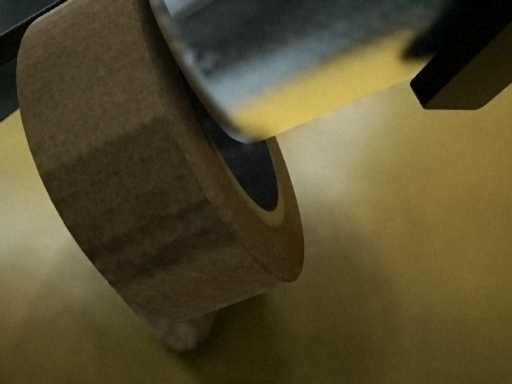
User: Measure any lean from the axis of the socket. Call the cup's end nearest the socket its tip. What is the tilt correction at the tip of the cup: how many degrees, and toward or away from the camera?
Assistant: 3° away from the camera
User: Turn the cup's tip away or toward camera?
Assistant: away
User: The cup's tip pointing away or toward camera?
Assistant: toward
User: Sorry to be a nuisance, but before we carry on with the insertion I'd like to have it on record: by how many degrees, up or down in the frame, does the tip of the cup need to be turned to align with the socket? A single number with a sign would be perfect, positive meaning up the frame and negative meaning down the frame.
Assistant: +2°
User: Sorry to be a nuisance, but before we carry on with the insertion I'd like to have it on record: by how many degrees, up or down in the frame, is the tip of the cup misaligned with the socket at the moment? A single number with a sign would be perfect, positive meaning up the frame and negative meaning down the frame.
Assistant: -2°
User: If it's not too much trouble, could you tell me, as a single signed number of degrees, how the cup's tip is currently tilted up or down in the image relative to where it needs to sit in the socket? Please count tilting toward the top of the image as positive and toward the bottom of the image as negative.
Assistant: -2°
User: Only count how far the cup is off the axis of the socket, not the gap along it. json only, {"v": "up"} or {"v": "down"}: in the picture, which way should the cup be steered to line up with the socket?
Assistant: {"v": "down"}
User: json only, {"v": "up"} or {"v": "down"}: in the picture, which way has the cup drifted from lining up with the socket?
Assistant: {"v": "up"}
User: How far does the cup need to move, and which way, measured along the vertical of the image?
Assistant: 19.3 mm toward the bottom
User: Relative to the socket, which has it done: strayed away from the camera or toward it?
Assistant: toward
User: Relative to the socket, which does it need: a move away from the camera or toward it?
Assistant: away
